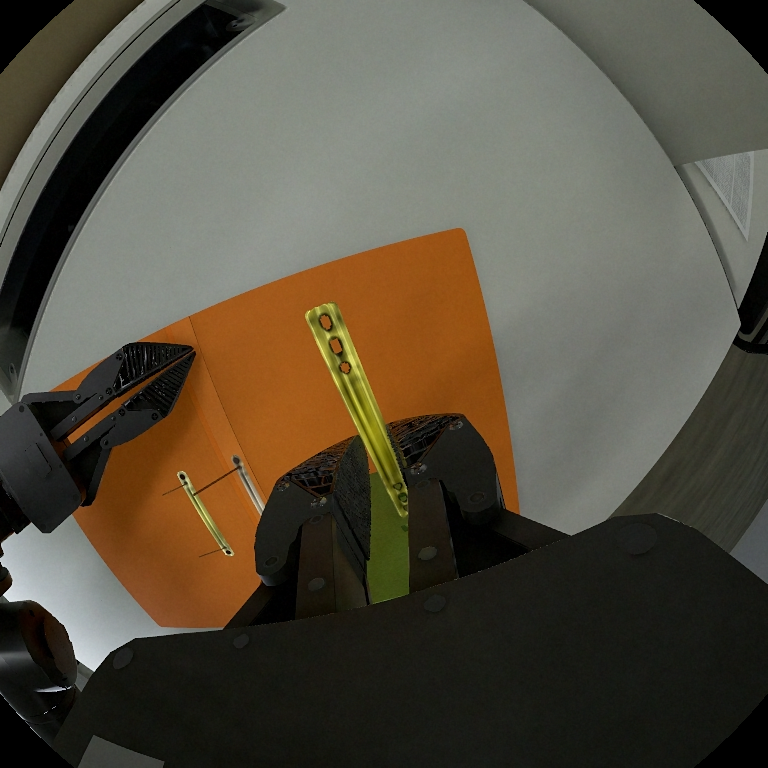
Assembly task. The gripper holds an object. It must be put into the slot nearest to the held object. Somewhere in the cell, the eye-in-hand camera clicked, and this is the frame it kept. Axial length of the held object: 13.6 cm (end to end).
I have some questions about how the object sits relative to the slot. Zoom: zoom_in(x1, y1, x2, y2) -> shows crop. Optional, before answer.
zoom_in(360, 440, 490, 570)
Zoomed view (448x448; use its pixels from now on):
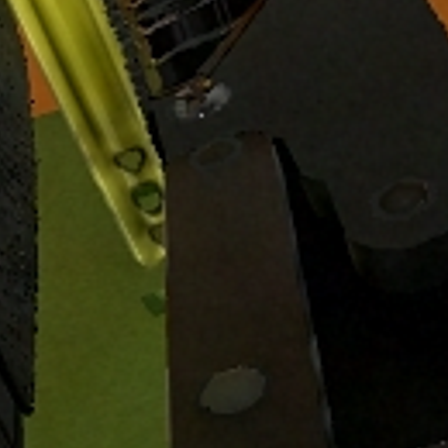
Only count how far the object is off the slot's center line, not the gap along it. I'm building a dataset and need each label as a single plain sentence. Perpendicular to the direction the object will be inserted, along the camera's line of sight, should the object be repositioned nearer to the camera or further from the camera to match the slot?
It should be repositioned nearer to the camera.
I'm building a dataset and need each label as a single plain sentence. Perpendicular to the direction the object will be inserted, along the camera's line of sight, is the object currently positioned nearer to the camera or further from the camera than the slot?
It is positioned further from the camera.
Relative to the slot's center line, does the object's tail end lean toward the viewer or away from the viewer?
Toward
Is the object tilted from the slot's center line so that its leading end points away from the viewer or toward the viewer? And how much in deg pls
Away, 15°
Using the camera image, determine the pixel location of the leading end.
(174, 256)
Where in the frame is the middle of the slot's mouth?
(192, 292)
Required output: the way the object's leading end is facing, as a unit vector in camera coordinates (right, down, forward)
[0.30, 0.80, 0.52]
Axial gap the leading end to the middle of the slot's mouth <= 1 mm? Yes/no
No
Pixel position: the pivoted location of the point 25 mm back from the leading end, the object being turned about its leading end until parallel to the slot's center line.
(134, 146)
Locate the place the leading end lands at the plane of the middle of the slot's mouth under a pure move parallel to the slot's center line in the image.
(185, 285)
